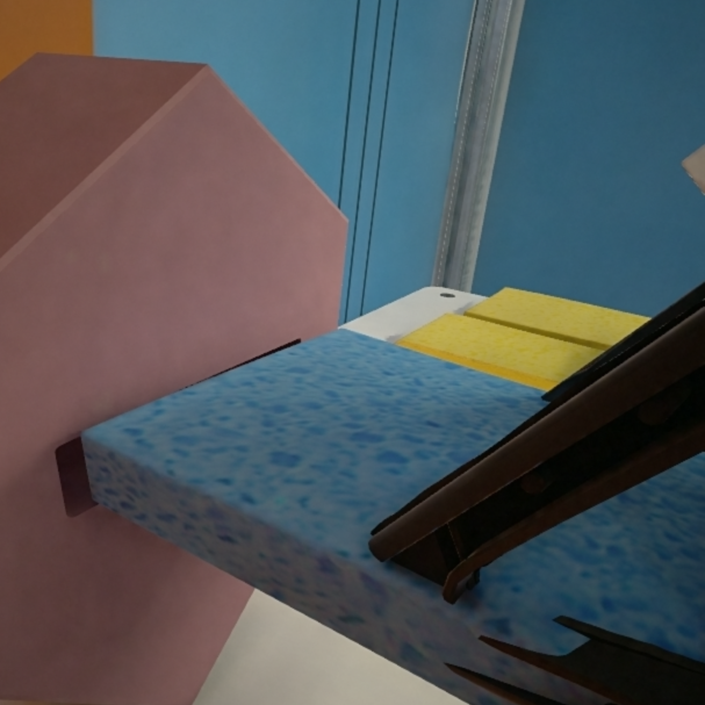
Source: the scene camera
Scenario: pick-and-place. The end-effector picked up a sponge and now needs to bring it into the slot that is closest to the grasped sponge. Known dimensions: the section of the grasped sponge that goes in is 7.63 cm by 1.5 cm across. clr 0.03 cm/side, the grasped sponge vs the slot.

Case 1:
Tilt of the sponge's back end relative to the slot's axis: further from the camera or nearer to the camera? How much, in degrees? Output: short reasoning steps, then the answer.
Leading end at (227, 400)
50 mm back along its center line: (459, 492)
If it were straight, that would be at (468, 480)
The difference has a component of 3.4 px nearer to the camera
At about 1.59 px/mm, that's 3.4 / 1.59 = 2.1 mm
Its back end leans asin(2.1 / 50) = 2° that way, so its leading end points further from the camera
Final answer: 2° nearer
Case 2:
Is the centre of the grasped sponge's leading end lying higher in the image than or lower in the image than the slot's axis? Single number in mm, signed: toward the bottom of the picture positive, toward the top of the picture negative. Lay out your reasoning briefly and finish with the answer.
Leading end at (227, 400), slot at (200, 415)
Gap along the axis ≈ 6.6 mm
Pushed straight in, it lands at (201, 391)
Its miss has a component of 23.2 px toward the top of the picture
Scale that way ≈ 4.91 px/mm
Offset = 23.2 / 4.91 = 4.7 mm
Final answer: -4.7
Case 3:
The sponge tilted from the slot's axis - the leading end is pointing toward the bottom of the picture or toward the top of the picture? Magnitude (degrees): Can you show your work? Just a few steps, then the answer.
Leading end at (227, 400)
50 mm back along its center line: (459, 492)
If it were straight, that would be at (468, 480)
The difference has a component of 14.7 px toward the bottom of the picture
At about 6.05 px/mm, that's 14.7 / 6.05 = 2.4 mm
Its back end leans asin(2.4 / 50) = 3° that way, so its leading end points toward the top of the picture
Final answer: 3° up
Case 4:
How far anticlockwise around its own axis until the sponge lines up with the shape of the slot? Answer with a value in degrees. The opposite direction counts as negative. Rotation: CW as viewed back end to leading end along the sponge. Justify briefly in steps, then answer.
Across its leading end, its midline runs from (226, 433) to (229, 366)
Matched to the slot, that would run from (225, 433) to (230, 366)
So it's rolled about 1° anticlockwise
Final answer: -1
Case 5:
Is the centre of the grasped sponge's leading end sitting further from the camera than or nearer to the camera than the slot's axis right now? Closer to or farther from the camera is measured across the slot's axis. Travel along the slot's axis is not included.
Nearer
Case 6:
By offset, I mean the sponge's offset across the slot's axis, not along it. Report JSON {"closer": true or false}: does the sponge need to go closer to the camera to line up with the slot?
{"closer": false}
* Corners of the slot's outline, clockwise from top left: (57, 442), (302, 336), (297, 397), (61, 523)
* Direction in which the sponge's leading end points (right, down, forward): [-0.78, -0.32, 0.54]
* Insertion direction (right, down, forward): [-0.82, -0.28, 0.50]
